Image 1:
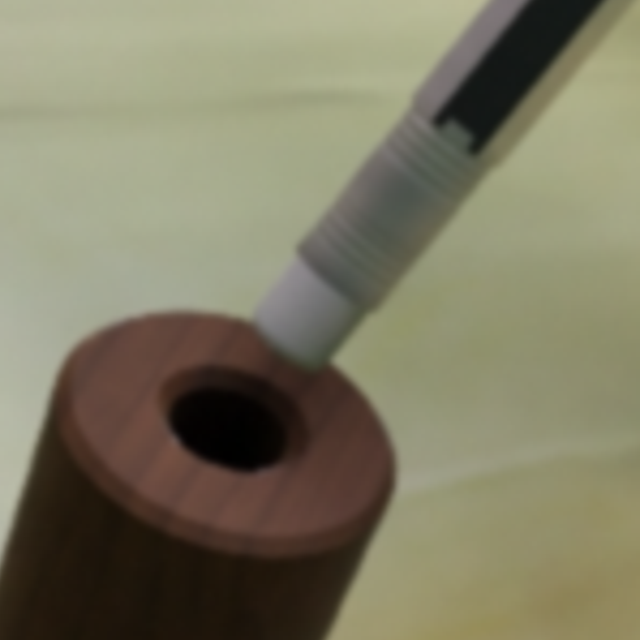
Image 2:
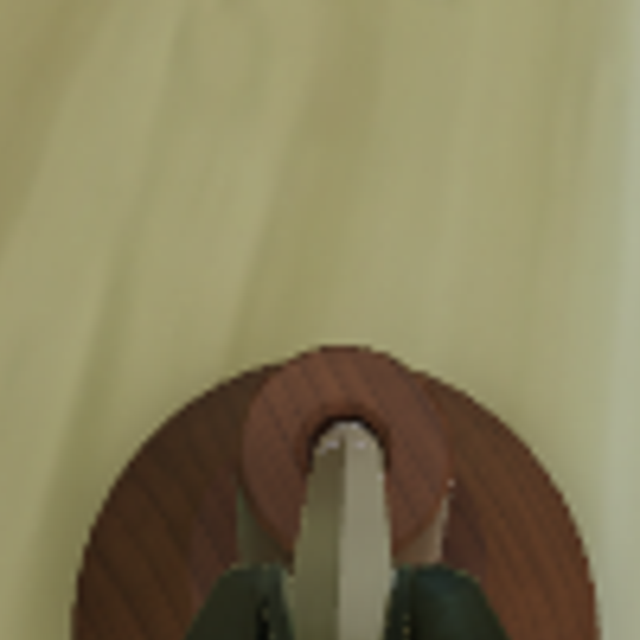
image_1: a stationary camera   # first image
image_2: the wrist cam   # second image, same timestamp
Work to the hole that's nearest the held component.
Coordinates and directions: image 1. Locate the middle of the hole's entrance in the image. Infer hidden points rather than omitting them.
[233, 417]
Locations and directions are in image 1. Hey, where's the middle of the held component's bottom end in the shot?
[281, 347]
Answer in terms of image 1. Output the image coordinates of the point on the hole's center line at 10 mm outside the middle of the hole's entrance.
[272, 313]
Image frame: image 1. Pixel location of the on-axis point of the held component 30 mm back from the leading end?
[544, 22]
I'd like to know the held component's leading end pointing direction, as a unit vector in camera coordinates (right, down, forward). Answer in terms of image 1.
[-0.63, 0.76, 0.18]
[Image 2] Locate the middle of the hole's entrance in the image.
[344, 447]
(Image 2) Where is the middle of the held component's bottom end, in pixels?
[348, 453]
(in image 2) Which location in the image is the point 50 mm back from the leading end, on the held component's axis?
[345, 526]
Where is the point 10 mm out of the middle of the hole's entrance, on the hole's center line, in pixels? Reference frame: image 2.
[346, 412]
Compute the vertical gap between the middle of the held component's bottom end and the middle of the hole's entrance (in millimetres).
5.6 mm
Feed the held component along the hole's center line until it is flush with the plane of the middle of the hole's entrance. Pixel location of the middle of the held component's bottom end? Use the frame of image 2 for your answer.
[346, 472]
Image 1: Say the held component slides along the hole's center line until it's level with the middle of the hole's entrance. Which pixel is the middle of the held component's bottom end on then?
[259, 404]
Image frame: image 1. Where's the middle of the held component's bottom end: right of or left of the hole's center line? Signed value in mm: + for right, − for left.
1.4
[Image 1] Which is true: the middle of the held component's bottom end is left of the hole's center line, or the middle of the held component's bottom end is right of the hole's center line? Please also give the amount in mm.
Right, 1.4 mm
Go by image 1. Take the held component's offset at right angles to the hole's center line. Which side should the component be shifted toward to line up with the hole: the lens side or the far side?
the lens side
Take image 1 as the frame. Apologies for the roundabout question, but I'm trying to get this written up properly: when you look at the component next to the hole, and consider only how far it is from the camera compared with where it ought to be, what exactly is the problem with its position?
It's too far from the camera
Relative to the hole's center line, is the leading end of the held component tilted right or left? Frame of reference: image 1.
Left
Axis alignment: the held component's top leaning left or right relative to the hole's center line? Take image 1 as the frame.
Right
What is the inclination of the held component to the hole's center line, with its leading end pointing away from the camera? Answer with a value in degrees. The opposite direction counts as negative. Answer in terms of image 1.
-22
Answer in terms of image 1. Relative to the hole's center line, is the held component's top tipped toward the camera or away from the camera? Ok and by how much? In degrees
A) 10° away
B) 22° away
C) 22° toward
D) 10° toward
B
